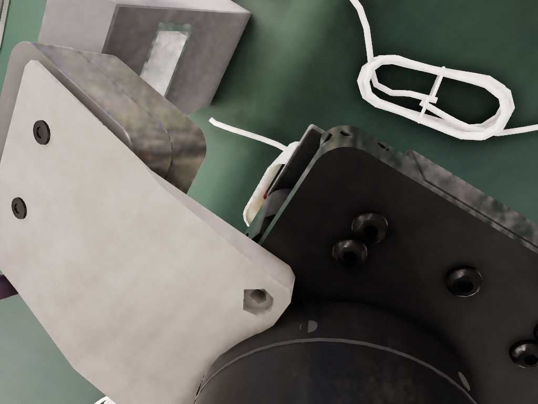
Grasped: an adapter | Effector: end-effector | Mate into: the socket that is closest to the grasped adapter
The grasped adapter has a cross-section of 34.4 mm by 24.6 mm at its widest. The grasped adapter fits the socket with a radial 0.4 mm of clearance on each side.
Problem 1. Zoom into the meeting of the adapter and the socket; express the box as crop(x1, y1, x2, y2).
crop(80, 0, 410, 330)
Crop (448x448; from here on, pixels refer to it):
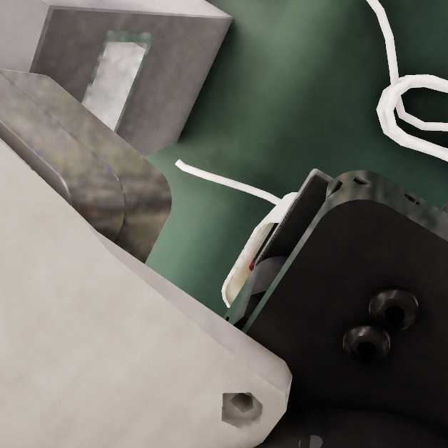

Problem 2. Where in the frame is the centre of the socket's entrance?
[108, 97]

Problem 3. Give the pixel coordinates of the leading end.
[252, 239]

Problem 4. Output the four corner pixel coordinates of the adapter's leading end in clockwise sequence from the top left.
[285, 187], [245, 257], [217, 293], [260, 217]

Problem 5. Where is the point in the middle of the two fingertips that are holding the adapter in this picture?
[349, 281]

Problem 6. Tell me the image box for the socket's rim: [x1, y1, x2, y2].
[66, 40, 149, 157]

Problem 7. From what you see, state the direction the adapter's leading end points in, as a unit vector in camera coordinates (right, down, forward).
[-0.85, -0.53, 0.02]

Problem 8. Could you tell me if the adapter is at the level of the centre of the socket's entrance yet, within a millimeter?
No

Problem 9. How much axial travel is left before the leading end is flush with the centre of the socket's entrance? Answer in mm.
57.8 mm

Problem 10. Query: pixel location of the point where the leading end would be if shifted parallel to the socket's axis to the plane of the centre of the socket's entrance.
[85, 136]

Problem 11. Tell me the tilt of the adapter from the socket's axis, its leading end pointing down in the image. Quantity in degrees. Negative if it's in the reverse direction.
0

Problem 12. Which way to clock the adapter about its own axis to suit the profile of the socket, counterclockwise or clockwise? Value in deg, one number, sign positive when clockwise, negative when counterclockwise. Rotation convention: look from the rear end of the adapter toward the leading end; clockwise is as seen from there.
7

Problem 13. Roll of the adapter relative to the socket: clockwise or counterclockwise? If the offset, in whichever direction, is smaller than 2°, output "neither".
Counterclockwise

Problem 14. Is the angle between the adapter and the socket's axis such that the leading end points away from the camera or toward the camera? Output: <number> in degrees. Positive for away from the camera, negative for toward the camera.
-1

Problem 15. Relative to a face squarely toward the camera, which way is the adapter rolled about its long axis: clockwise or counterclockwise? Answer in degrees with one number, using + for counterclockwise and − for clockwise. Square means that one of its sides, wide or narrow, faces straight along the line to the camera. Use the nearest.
31
